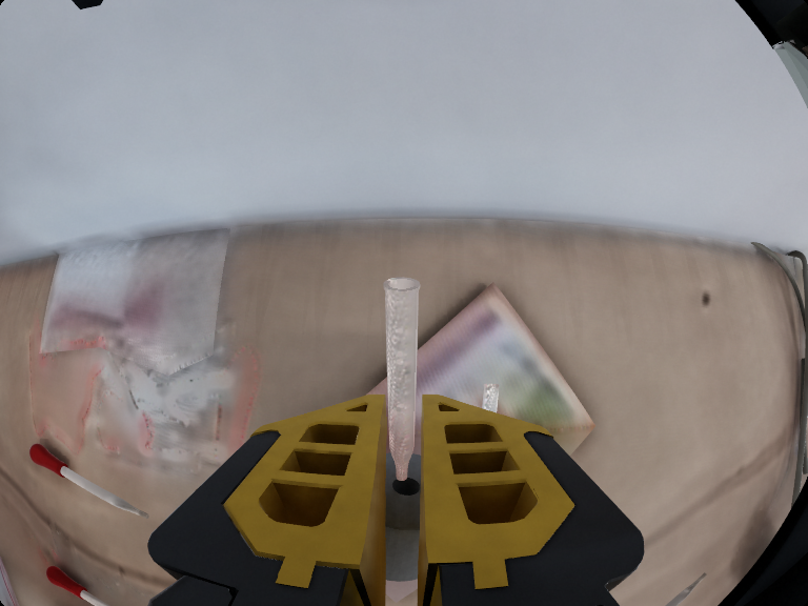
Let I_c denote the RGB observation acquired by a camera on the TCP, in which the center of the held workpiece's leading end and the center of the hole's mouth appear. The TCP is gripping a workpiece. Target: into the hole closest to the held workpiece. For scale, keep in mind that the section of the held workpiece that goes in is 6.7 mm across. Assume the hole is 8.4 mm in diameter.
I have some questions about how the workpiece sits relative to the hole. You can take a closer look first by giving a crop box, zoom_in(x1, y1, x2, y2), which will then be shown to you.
zoom_in(320, 400, 460, 540)
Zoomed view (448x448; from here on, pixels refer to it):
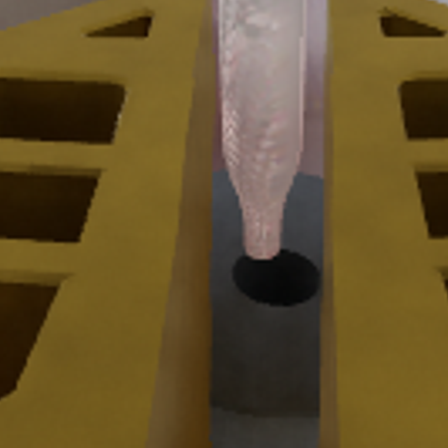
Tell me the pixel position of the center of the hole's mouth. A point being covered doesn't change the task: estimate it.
(276, 276)
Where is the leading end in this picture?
(262, 245)
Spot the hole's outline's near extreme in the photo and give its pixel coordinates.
(271, 305)
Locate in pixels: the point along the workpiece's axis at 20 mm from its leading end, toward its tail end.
(262, 105)
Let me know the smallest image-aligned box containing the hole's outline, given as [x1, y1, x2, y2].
[231, 247, 321, 306]
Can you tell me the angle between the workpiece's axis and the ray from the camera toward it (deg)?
36
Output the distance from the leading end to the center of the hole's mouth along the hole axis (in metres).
0.002
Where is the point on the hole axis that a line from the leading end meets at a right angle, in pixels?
(279, 258)
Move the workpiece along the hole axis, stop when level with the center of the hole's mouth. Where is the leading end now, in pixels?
(259, 263)
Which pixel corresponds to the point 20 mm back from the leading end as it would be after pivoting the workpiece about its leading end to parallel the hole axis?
(289, 73)
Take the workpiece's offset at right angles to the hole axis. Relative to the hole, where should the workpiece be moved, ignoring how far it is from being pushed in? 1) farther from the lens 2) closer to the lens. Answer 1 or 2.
2
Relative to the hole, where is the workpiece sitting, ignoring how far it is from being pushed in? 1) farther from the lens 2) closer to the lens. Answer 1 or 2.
1
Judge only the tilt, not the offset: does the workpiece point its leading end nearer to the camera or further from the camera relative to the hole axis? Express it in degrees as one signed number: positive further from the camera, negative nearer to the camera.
14
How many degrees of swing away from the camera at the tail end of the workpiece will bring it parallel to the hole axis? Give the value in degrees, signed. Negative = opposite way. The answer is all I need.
14
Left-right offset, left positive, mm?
2 mm
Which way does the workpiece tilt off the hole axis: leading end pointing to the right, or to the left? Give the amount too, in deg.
5° right
